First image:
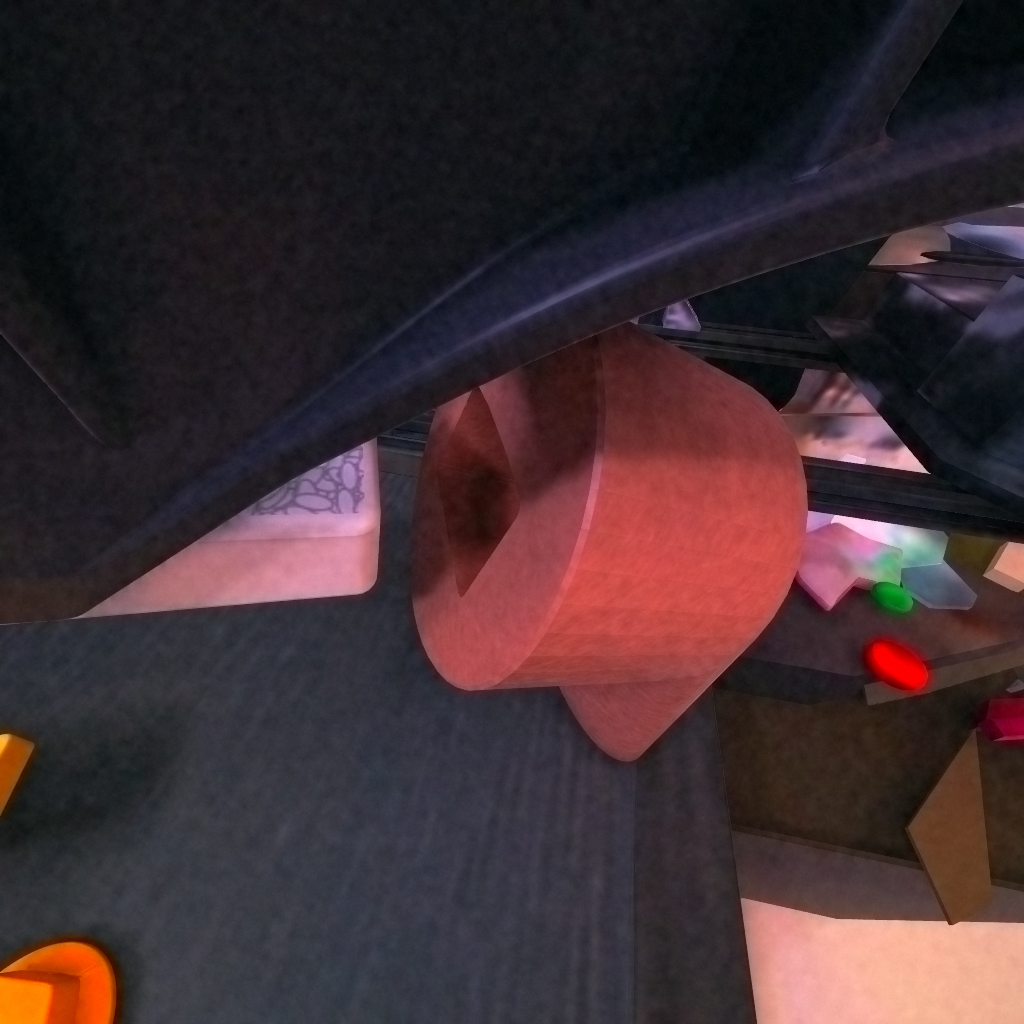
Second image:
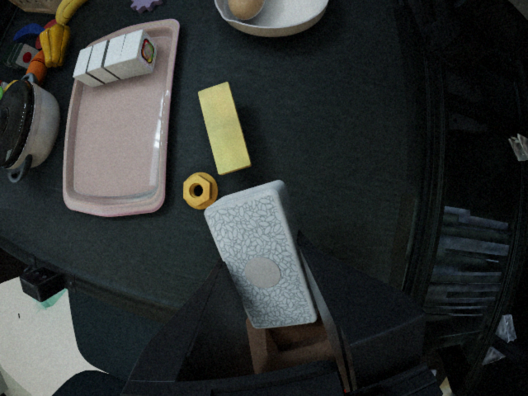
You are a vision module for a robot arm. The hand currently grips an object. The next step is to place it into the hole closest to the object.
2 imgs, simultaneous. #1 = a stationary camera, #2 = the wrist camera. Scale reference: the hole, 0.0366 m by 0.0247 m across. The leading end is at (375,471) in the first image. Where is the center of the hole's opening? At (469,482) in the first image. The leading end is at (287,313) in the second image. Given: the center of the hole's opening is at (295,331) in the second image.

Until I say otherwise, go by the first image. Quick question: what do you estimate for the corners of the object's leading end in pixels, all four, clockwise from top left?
(372,348), (383,522), (379,592), (370,441)

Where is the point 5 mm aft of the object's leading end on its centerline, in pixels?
(344,471)

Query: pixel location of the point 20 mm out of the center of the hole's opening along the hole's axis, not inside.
(359,458)

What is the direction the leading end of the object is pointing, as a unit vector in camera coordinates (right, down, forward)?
[0.94, -0.03, 0.35]

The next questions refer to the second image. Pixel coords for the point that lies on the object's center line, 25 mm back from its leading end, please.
(274,278)

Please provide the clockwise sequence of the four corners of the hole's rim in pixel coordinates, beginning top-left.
(264,322), (320,308), (329,340), (266,354)

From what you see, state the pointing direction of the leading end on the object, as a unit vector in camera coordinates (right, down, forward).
[0.32, 0.93, 0.18]

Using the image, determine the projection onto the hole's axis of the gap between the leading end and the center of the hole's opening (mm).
16.9

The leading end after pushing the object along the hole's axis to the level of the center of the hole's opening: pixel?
(294,329)

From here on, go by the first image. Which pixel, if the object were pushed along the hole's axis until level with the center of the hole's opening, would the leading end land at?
(466,489)

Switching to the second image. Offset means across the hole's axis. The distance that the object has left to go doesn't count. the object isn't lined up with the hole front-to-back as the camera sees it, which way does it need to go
forward, toward the camera

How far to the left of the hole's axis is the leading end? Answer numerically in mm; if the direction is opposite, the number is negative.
0.0

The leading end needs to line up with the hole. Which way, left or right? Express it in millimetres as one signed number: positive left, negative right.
0.0

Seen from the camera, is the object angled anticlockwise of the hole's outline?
No

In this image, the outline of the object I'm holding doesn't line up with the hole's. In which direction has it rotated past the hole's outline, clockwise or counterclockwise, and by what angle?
Clockwise, 12°.

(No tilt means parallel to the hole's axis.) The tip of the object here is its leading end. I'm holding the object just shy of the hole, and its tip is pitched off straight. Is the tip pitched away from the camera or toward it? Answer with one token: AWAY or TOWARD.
TOWARD

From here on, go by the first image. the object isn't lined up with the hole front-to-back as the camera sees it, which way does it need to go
forward, toward the camera

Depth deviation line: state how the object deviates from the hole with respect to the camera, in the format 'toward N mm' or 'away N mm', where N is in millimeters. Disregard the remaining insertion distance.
away 0.8 mm
